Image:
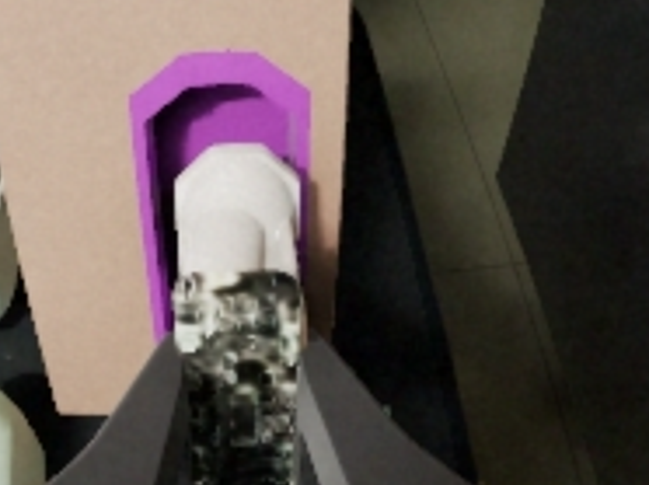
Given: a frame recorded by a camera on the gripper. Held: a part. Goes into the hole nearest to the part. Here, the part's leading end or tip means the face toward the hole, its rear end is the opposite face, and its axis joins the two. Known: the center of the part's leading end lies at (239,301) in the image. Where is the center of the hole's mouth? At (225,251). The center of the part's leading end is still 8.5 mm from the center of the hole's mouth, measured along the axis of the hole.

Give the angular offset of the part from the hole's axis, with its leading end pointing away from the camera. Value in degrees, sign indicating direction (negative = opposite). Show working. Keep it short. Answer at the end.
If it were straight, the part would be seen about 43° from end-on
It's seen about 39° from end-on
Its rear end leans 43 - 39 = 4° toward the camera, so its leading end points away from the camera
So: 4
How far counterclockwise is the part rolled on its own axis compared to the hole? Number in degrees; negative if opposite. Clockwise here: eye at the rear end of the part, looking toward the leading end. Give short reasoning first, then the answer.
Across its leading end, its midline runs from (183,302) to (295,299)
Matched to the hole, that would run from (183,302) to (295,298)
So it's rolled about 1° clockwise
So: -1
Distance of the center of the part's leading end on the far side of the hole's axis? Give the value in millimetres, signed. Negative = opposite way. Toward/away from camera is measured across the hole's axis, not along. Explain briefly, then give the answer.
Leading end at (239,301), hole at (225,251)
Gap along the axis ≈ 8.5 mm
Pushed straight in, it lands at (237,266)
Its miss has a component of 15.2 px away from the camera
Scale that way ≈ 4.66 px/mm
Offset = 15.2 / 4.66 = 3.3 mm
So: 3.3
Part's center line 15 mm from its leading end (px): (242,367)
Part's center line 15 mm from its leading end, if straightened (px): (243,372)
